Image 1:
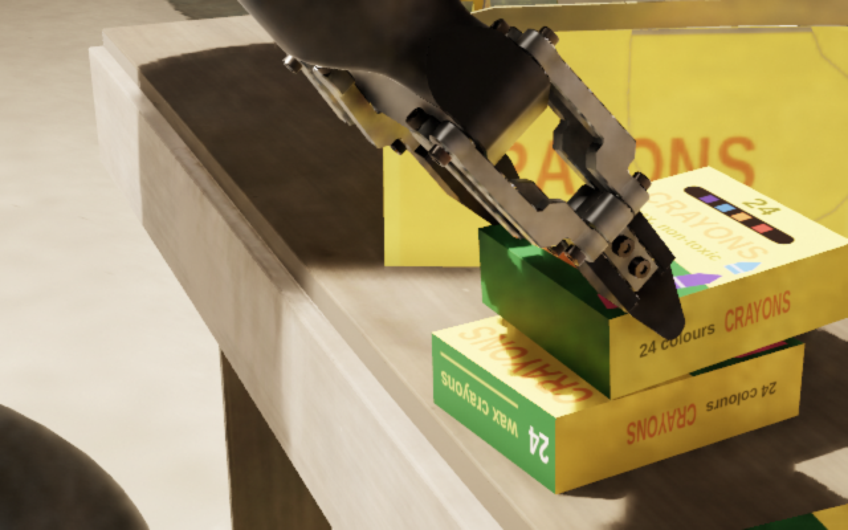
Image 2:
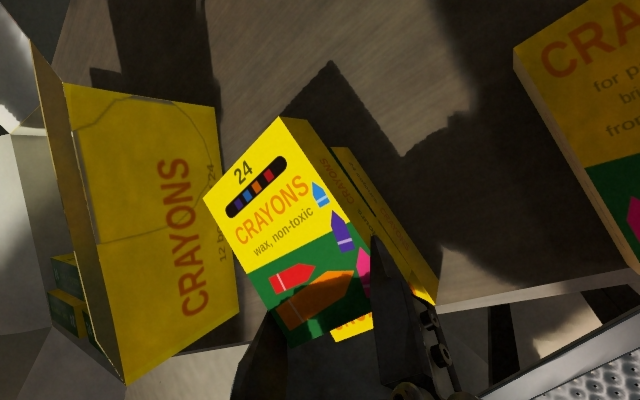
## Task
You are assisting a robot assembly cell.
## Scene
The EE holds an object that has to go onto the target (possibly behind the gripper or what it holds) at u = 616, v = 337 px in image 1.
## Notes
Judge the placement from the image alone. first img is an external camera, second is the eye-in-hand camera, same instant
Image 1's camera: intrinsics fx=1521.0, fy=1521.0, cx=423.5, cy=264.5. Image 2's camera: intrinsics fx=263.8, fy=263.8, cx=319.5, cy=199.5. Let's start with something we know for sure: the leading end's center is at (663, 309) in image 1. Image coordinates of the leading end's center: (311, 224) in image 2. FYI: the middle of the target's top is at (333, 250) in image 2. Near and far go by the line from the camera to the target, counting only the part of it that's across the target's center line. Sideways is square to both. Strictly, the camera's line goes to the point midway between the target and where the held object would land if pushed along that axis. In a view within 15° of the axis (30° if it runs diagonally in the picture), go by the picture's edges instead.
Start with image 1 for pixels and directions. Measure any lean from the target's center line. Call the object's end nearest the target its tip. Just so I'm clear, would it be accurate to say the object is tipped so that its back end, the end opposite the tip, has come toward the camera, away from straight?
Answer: Yes
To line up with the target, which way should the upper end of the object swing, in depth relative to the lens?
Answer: Away from the lens
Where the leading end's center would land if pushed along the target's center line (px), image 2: (315, 222)
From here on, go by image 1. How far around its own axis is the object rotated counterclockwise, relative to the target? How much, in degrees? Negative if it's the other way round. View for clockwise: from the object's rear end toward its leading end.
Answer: 0.8
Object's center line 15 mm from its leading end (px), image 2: (297, 230)
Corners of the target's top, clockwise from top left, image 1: (430, 331), (666, 272), (806, 343), (554, 418)
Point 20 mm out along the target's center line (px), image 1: (618, 279)
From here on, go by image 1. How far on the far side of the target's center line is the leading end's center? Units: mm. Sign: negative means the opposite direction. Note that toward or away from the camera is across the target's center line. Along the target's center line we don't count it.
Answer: 12.4
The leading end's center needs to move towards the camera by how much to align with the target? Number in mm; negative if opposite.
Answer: 12.4
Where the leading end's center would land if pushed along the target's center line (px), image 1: (663, 324)
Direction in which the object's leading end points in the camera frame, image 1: [0.00, 0.89, 0.46]
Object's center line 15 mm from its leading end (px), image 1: (667, 268)
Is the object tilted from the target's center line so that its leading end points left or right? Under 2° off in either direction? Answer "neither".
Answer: neither
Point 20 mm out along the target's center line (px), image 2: (314, 261)
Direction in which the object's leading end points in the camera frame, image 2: [0.45, -0.13, 0.89]
